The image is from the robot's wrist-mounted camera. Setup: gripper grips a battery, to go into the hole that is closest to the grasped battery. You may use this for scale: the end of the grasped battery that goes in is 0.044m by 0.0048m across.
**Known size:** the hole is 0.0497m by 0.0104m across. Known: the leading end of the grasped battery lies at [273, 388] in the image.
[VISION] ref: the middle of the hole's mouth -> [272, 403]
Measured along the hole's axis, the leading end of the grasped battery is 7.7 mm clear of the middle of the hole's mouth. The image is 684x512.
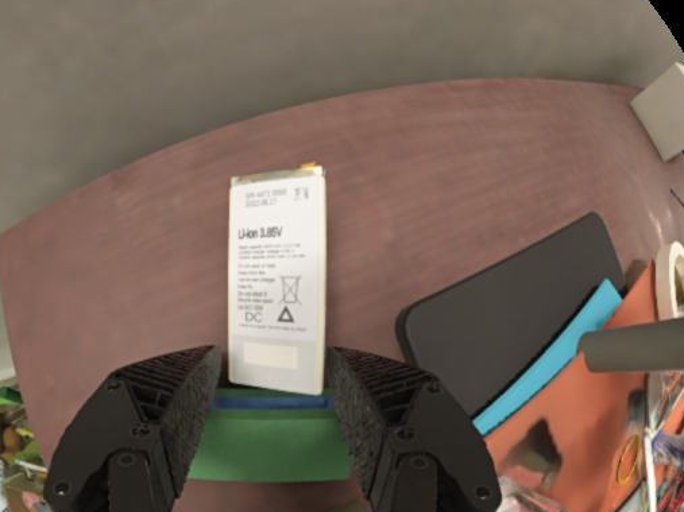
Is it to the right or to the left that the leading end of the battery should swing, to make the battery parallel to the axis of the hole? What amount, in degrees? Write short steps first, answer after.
Leading end at [273, 388]
50 mm back along its center line: [274, 273]
If it were straight, that would be at [272, 274]
The difference has a component of 2.3 px to the right
At about 2.47 px/mm, that's 2.3 / 2.47 = 0.9 mm
Its tail end leans asin(0.9 / 50) = 1° that way, so its leading end points to the left
Final answer: Right, 1°
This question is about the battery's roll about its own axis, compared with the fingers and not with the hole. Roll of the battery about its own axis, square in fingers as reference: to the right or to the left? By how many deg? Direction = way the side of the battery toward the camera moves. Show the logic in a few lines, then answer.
Across its leading end, its midline runs from [230, 381] to [321, 395]
Square in the fingers, that would run from [223, 387] to [323, 388]
So it's rolled about 24° to the left
Final answer: Left, 24°
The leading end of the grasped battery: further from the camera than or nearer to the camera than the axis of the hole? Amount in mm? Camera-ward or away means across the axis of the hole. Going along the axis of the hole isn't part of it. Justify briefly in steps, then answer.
Leading end at [273, 388], hole at [272, 403]
Gap along the axis ≈ 7.7 mm
Pushed straight in, it lands at [273, 403]
Its miss has a component of 0.5 px nearer to the camera
Scale that way ≈ 1.12 px/mm
Offset = 0.5 / 1.12 = 0.4 mm
Final answer: Nearer, 0.4 mm
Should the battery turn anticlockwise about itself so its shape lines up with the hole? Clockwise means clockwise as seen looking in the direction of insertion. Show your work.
Across its leading end, its midline runs from [230, 381] to [321, 395]
Matched to the hole, that would run from [223, 387] to [323, 388]
So it's rolled about 24° clockwise
Final answer: Yes
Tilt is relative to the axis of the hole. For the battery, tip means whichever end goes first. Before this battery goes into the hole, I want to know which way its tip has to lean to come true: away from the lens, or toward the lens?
Away from the lens
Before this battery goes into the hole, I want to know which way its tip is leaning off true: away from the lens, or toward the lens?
Toward the lens
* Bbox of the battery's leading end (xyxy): [227, 380, 323, 397]
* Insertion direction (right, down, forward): [0.01, 0.98, 0.20]
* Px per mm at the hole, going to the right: 2.2
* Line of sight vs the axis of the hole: 59°
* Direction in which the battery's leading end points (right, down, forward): [-0.01, 1.00, 0.04]
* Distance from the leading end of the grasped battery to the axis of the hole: 0.7 mm
